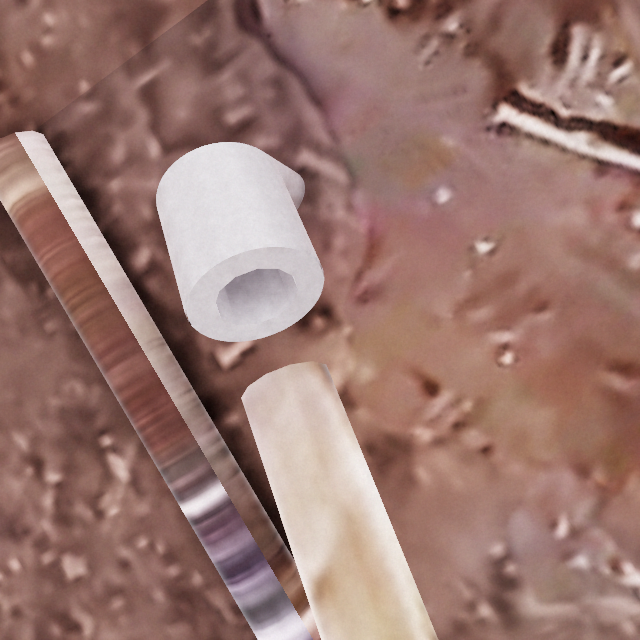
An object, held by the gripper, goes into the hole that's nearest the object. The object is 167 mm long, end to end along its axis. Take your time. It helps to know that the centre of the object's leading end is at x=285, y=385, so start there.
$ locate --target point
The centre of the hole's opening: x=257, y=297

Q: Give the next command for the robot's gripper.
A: Swing the object's rear end 8 degrees towards the camera, pivoting on its leading end. Shift the object 4.7 mm away from the camera. Then slide it straight in.

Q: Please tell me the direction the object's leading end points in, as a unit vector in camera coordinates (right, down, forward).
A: [-0.35, -0.83, 0.44]

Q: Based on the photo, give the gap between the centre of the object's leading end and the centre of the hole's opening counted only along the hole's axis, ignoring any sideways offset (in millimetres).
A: 26.8

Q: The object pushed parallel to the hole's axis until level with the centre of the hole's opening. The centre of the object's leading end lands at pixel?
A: x=251, y=286

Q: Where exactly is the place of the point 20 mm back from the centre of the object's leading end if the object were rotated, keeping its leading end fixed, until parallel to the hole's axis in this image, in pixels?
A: x=317, y=475
